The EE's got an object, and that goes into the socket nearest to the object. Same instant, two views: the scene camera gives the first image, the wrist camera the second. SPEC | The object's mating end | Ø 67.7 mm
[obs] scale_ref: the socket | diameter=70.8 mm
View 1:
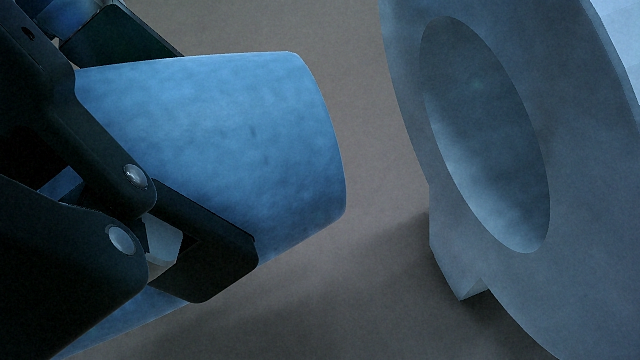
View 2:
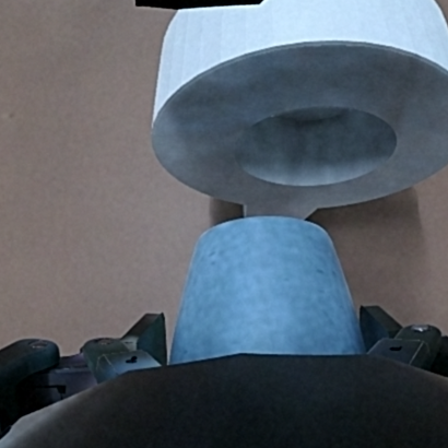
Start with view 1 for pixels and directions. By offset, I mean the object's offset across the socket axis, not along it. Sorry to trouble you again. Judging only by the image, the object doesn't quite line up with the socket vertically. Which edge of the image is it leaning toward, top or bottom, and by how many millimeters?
Top, 17.7 mm
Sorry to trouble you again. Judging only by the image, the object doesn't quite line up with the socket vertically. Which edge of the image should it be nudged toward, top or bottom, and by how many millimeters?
Bottom, 17.7 mm
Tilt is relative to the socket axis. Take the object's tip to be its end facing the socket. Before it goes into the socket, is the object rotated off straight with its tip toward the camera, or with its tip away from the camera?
It's rotated with its tip away from the camera.
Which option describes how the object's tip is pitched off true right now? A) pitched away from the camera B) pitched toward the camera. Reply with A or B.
A
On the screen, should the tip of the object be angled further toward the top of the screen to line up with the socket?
Yes
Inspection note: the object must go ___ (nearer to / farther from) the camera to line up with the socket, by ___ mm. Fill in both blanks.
Nearer to, 15.6 mm
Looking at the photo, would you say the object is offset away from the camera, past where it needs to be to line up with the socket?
Yes
